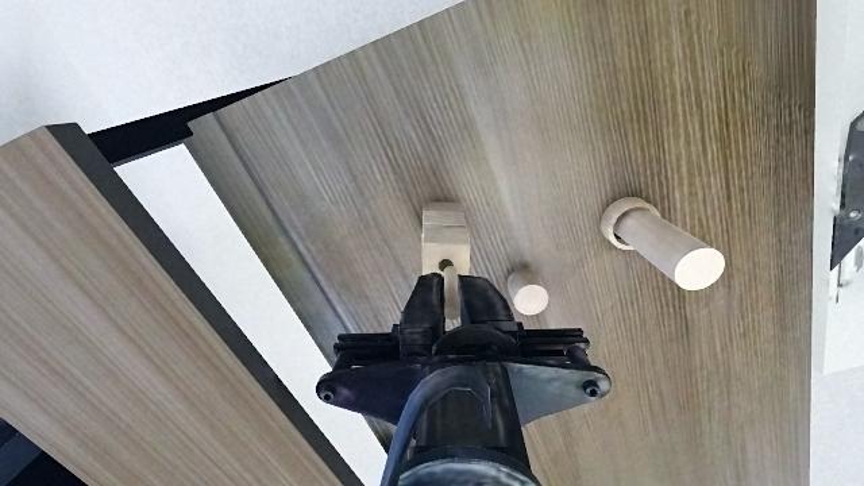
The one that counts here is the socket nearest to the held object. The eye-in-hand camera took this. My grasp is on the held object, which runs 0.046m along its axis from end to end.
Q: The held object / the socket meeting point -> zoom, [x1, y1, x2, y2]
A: [370, 220, 510, 360]
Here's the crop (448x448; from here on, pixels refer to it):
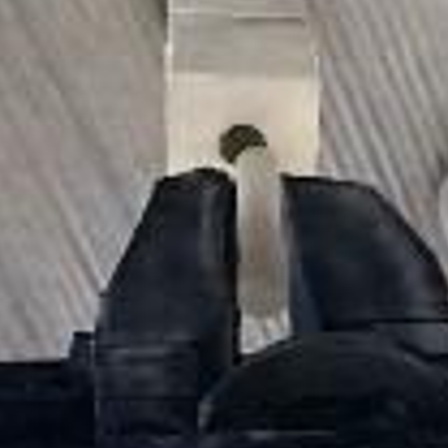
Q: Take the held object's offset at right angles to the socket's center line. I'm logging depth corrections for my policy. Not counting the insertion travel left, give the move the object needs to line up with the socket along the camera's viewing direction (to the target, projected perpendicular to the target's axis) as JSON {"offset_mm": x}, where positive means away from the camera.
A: {"offset_mm": -2.5}
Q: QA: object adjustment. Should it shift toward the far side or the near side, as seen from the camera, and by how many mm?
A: Near side, 2.5 mm
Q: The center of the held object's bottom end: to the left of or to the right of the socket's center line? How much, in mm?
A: right, 2.5 mm
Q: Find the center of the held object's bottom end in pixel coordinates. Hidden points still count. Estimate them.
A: (257,166)
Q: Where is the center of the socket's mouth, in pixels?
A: (242,146)
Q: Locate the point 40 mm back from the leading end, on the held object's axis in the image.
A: (262,274)
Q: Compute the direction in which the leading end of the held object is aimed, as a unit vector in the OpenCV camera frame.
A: [0.03, -0.35, 0.94]
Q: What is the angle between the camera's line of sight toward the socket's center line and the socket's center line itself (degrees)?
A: 27°
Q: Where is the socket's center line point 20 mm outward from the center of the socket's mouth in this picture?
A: (246,198)
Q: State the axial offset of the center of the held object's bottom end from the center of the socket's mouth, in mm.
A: 4.0 mm
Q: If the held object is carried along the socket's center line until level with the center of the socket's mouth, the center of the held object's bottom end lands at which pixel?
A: (256,156)
